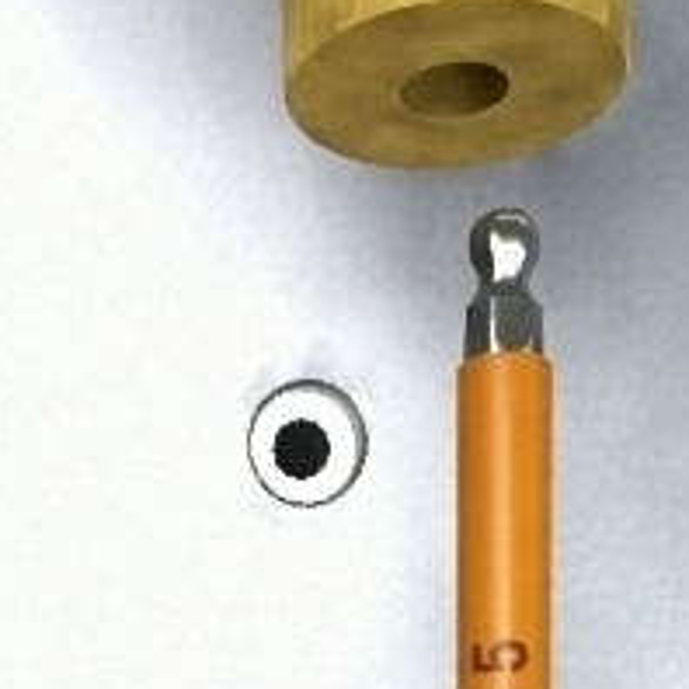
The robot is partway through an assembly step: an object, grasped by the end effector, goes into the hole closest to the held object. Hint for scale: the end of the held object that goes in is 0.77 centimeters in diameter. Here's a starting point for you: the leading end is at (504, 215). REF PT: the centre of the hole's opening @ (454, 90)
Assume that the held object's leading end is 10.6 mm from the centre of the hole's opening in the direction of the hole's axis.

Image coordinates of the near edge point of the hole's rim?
(453, 62)

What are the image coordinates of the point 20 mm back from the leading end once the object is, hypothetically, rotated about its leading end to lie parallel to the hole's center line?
(508, 462)

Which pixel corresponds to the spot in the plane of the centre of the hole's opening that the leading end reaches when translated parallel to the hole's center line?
(502, 84)

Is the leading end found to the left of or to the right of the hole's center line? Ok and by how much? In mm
3.8 mm right

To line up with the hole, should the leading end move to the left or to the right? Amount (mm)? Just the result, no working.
3.8 mm left

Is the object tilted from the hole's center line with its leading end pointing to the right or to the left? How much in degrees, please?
1° right

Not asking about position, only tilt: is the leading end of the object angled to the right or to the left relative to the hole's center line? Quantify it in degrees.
1° right

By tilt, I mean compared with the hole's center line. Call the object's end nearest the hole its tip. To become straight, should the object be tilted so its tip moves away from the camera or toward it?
It should be tilted so its tip moves away from the camera.

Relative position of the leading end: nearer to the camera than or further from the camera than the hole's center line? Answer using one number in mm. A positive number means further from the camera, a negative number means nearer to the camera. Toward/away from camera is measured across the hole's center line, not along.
-0.1
